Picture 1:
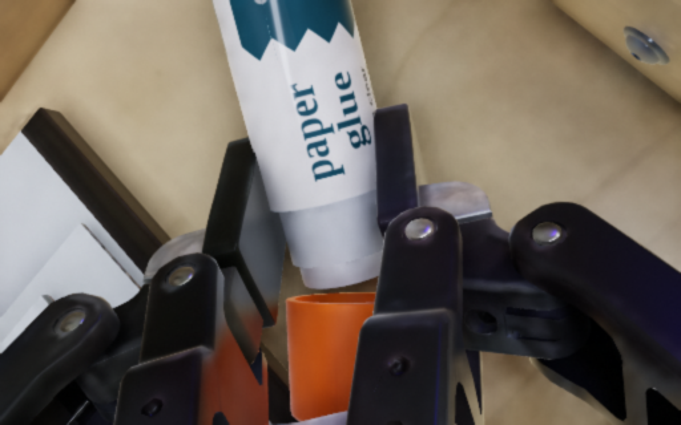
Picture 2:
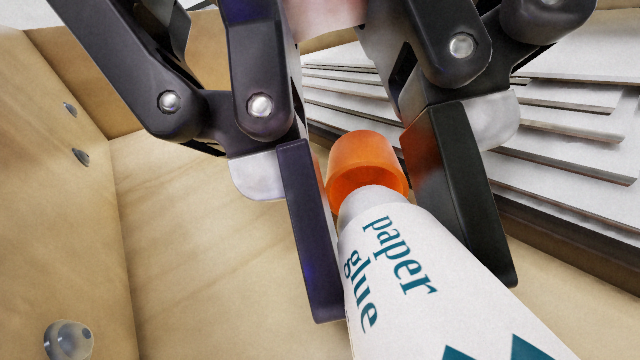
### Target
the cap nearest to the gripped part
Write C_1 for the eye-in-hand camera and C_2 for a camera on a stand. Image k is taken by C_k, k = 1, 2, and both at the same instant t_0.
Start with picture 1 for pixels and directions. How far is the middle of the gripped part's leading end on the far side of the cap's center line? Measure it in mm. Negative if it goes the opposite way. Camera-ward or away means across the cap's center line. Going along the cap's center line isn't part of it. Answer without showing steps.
4

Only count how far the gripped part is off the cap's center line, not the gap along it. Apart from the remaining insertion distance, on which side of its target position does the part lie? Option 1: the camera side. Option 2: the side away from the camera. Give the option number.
2

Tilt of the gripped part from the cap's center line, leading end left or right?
right

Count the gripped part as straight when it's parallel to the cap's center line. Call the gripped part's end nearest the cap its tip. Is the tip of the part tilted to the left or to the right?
The tip is tilted to the right.

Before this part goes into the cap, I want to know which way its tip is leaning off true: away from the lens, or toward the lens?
Away from the lens

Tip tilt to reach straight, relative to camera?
12° toward the camera.

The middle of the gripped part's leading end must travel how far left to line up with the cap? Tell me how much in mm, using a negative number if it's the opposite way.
0
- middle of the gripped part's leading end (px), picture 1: [351, 271]
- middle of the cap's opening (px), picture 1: [352, 297]
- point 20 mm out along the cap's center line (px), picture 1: [350, 201]
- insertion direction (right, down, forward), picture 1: [0.02, 1.00, -0.03]
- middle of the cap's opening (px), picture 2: [365, 195]
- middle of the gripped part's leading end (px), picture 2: [370, 214]
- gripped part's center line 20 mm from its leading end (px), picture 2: [392, 257]
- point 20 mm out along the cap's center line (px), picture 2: [372, 246]
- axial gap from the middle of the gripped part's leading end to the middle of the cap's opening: 5 mm
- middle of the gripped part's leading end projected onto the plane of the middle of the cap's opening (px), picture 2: [368, 203]
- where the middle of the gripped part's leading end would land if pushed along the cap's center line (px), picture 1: [351, 296]

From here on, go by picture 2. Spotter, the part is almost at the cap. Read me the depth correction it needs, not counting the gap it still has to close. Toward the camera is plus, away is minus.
+4 mm

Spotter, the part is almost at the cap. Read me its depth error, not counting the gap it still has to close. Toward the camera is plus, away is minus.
-4 mm

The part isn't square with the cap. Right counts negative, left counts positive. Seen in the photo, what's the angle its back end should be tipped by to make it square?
11°

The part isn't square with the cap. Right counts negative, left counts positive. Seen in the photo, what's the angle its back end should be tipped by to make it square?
11°
